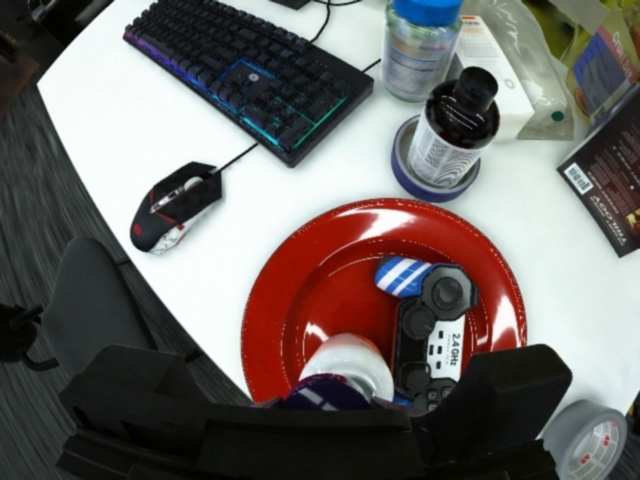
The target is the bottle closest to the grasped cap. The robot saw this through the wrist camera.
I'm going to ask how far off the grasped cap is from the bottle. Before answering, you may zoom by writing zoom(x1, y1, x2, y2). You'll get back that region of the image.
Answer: zoom(250, 310, 420, 480)
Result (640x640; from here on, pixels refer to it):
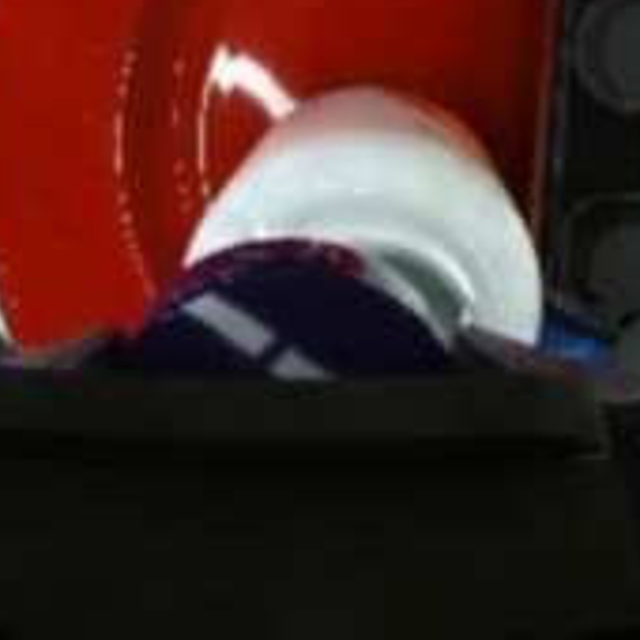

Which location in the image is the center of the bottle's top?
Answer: [355, 360]

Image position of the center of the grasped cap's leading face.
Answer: [286, 391]

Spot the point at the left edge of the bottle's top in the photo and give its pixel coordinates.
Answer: [226, 338]

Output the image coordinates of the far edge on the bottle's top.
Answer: [333, 472]

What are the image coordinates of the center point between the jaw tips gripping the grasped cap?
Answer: [280, 352]

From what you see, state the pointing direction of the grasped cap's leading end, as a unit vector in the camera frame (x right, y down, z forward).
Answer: [0.02, 0.18, 0.98]

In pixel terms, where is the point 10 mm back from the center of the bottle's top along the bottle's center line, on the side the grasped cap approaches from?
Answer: [352, 382]

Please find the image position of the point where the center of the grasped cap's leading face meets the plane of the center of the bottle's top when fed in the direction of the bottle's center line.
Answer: [293, 363]

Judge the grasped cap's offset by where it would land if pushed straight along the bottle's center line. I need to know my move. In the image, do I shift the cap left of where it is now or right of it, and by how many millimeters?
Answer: Right of it, 9.0 mm

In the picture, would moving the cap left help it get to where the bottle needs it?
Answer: No

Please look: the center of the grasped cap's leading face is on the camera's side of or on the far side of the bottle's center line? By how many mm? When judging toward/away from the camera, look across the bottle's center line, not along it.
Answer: Far side, 2.1 mm

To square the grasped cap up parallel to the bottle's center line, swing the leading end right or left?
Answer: Right
